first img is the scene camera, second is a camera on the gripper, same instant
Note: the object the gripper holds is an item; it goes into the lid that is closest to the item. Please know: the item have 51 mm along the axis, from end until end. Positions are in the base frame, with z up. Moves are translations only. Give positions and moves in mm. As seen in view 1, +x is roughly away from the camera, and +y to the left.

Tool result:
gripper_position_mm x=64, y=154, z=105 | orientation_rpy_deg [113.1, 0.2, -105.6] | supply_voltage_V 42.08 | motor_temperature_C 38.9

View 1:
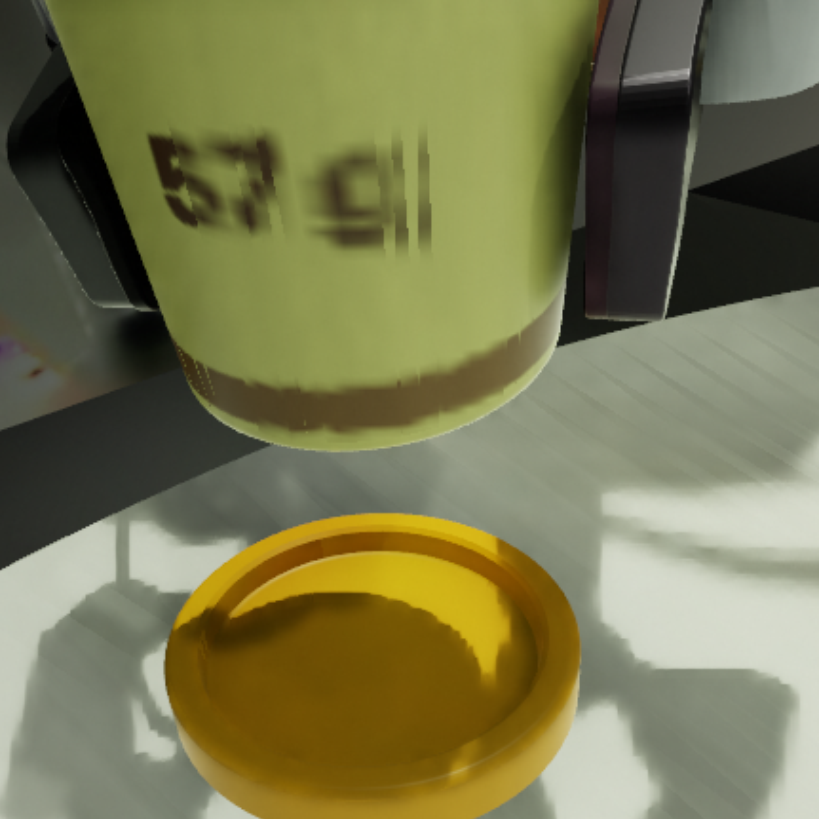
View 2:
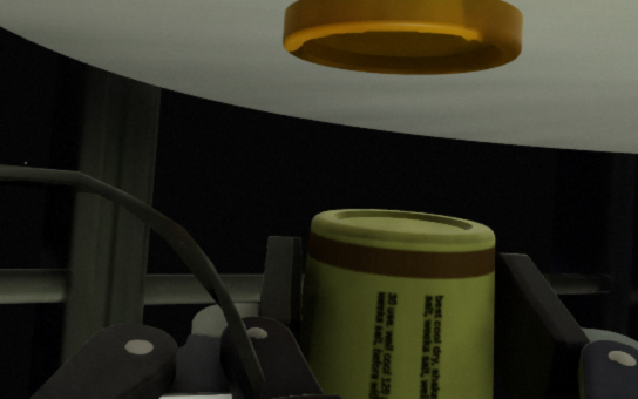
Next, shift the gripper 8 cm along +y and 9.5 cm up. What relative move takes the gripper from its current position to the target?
x=0, y=80, z=95
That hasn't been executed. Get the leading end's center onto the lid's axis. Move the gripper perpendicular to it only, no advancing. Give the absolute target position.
x=61, y=157, z=105
